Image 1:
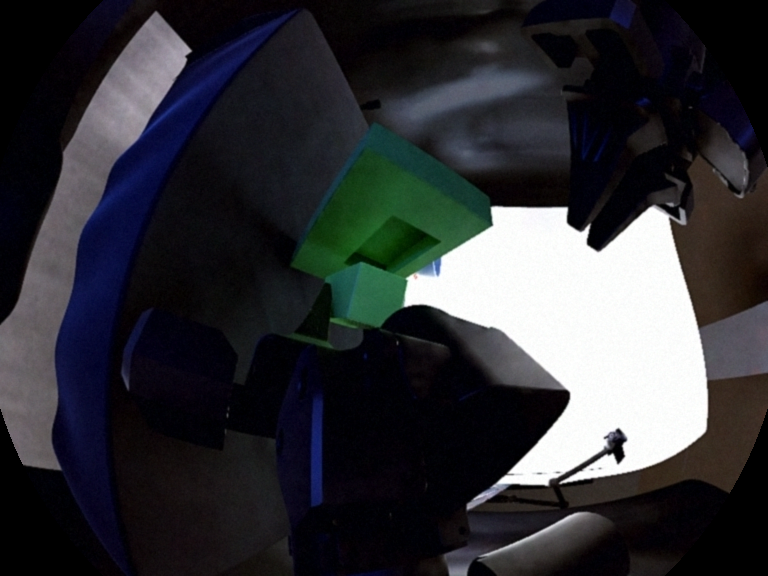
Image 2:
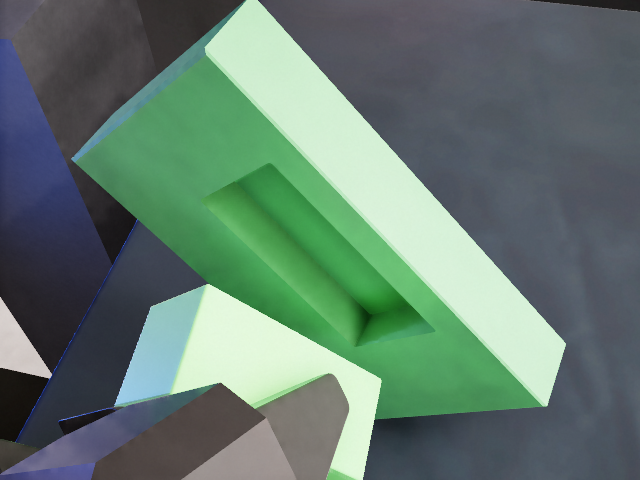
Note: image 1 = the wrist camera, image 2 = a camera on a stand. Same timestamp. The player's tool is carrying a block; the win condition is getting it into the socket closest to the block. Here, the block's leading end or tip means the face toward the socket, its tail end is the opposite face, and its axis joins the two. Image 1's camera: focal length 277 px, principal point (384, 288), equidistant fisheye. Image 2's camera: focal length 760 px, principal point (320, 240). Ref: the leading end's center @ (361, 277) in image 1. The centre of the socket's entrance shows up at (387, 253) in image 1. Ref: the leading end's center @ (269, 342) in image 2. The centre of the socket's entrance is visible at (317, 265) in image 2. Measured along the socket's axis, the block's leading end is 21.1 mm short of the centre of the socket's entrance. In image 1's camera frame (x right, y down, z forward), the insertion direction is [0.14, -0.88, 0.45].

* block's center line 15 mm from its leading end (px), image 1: (355, 301)
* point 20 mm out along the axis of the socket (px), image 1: (383, 280)
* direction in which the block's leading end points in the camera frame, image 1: [0.23, -0.95, 0.22]
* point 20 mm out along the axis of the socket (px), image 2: (284, 322)
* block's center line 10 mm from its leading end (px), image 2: (259, 377)
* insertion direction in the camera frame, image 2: [0.42, -0.71, 0.56]
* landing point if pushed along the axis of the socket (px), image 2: (303, 284)
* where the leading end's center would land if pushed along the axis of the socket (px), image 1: (367, 249)
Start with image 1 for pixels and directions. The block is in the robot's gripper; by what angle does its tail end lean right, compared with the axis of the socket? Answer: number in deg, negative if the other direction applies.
-4
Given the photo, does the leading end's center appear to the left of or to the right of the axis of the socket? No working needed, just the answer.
left
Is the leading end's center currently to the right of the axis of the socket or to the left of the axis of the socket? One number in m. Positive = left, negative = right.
+0.0128
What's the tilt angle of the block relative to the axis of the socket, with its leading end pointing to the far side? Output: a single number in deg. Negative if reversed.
-14
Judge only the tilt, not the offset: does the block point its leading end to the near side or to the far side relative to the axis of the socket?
near side
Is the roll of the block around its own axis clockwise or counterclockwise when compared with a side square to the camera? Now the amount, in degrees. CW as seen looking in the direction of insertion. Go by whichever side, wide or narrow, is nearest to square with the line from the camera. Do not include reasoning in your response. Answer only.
21° clockwise
